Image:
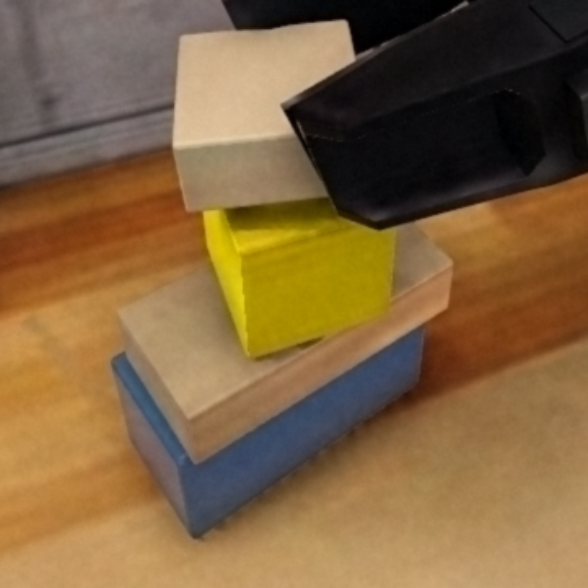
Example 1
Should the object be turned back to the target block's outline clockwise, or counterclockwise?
counterclockwise
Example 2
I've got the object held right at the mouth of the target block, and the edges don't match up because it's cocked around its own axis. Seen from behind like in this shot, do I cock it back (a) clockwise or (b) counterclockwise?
b
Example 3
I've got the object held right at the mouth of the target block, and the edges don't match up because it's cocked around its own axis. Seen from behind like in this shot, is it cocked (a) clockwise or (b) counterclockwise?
a
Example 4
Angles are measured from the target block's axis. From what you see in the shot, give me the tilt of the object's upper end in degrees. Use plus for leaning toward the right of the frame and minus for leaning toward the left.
-3°
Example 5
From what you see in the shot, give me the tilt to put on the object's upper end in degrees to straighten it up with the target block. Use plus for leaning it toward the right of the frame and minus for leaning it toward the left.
3°
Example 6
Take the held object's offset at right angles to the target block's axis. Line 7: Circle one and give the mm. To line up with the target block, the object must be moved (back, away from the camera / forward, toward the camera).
Forward, toward the camera, 1 mm
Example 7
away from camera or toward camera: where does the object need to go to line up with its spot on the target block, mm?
toward camera, 1 mm
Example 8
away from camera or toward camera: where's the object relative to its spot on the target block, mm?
away from camera, 1 mm
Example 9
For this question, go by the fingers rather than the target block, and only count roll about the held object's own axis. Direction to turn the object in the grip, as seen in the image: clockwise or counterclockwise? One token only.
counterclockwise
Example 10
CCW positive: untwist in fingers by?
+14°
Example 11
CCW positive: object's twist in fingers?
-14°
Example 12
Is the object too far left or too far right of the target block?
left
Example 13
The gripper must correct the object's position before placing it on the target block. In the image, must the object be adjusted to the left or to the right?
To the right
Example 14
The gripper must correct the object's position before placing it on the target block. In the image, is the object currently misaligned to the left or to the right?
To the left
